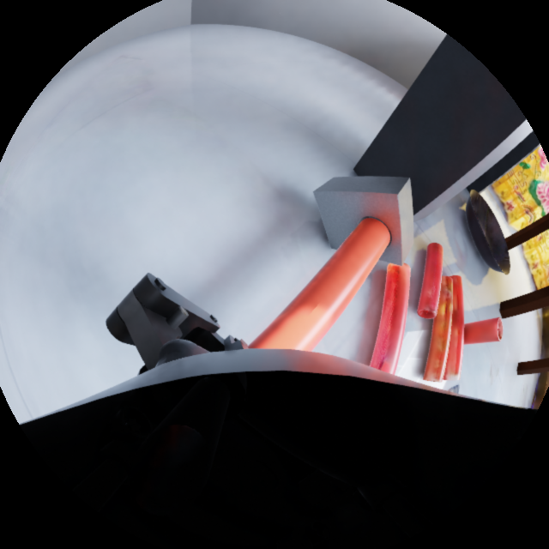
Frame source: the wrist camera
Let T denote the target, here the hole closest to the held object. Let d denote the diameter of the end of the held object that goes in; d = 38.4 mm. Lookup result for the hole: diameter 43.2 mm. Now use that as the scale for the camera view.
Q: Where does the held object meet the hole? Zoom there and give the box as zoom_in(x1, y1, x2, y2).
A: zoom_in(270, 180, 410, 320)
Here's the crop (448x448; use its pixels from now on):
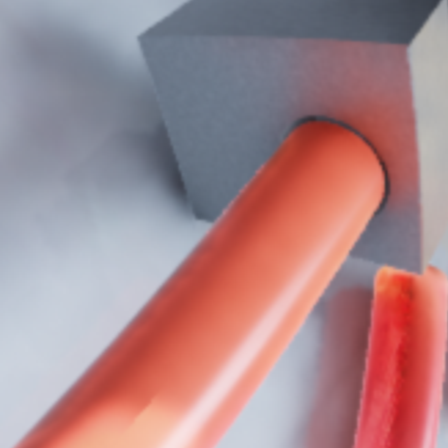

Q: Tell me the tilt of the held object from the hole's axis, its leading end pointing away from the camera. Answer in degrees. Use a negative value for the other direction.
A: -1

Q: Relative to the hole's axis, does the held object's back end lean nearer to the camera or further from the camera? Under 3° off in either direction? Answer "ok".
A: ok

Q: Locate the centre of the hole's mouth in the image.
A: (332, 171)

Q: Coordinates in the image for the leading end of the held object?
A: (334, 169)

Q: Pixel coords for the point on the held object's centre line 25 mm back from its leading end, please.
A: (302, 211)

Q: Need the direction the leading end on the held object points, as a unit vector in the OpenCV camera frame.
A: [0.68, -0.65, 0.33]

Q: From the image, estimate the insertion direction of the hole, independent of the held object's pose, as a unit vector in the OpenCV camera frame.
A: [0.69, -0.64, 0.35]

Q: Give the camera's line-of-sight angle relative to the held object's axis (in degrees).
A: 43

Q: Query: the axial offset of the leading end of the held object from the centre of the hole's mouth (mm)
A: 0.5

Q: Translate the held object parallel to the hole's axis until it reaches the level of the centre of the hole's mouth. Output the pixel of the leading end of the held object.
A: (335, 168)

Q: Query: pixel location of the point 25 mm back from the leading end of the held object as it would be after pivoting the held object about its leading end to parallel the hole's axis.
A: (303, 210)
